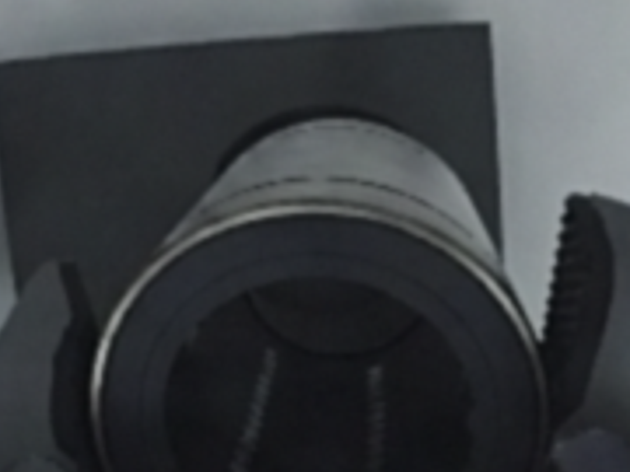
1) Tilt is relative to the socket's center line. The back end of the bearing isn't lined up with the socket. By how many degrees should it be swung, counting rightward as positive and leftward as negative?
+4°
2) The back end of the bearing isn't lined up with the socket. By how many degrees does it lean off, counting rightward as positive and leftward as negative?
-4°
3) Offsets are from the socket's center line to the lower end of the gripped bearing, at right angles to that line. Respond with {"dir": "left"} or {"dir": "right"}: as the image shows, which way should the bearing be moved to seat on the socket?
{"dir": "left"}
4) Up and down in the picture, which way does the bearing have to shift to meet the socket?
Down
